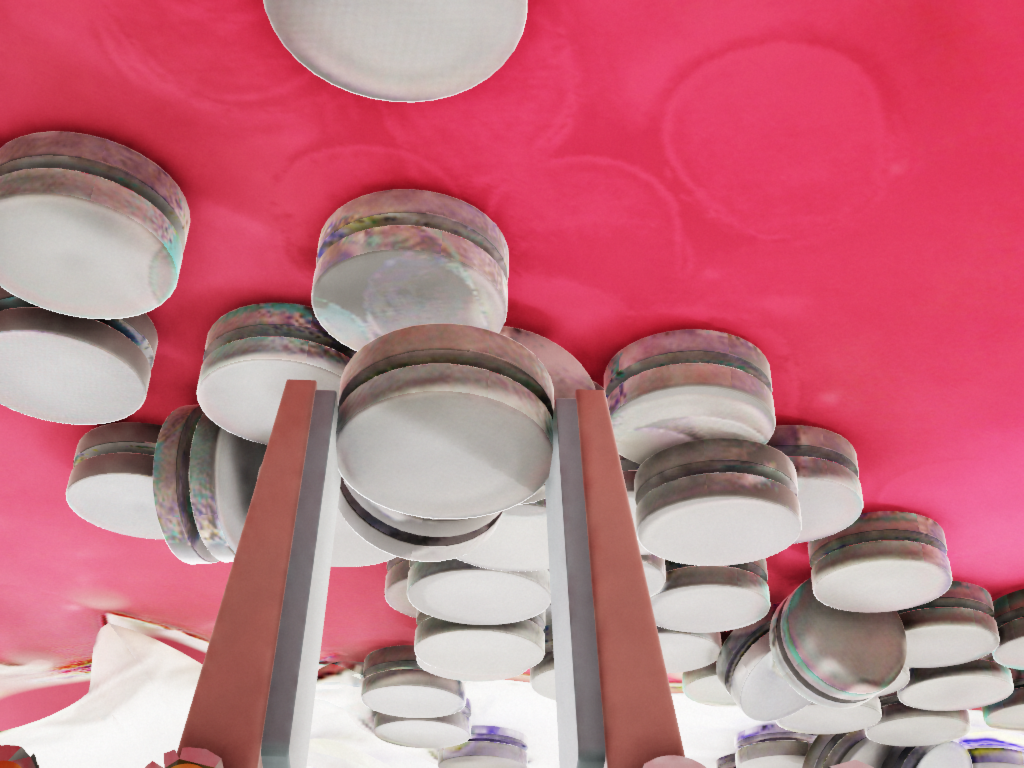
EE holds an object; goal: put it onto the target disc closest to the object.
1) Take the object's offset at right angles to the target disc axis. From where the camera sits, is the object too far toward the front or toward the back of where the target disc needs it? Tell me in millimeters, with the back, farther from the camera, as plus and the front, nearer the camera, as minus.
-8 mm
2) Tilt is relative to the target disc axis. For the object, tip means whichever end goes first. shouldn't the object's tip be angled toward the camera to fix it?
yes
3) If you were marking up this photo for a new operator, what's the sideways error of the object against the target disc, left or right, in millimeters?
Right, 7 mm
